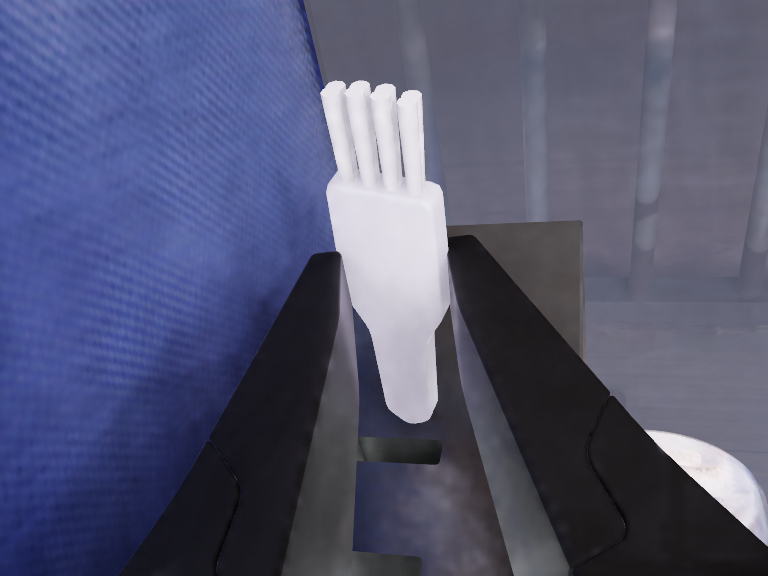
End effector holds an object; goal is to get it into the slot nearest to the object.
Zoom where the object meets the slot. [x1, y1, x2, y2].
[180, 100, 650, 570]
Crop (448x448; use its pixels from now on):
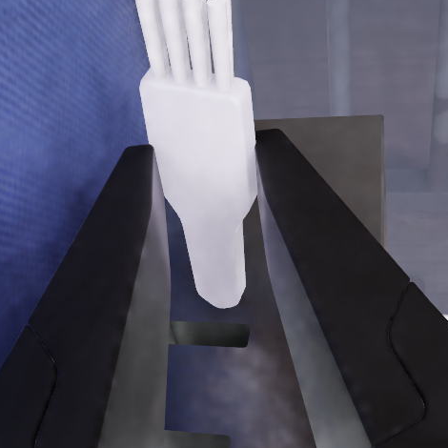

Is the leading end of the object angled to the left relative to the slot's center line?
Yes

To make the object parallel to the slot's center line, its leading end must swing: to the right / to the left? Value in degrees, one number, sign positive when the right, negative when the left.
+4

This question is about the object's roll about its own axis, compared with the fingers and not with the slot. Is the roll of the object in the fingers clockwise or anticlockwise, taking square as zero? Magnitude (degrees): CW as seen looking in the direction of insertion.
Clockwise, 26°

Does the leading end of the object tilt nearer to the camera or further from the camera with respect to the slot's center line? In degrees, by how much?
Further, 7°

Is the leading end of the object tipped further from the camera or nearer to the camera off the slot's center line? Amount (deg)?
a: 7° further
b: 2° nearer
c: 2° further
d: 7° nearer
a

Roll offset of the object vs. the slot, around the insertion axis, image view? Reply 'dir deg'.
cw 12
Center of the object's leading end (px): [222, 299]
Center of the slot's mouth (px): [206, 333]
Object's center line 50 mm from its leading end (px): [192, 76]
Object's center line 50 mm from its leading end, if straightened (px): [161, 56]
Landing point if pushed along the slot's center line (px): [230, 330]
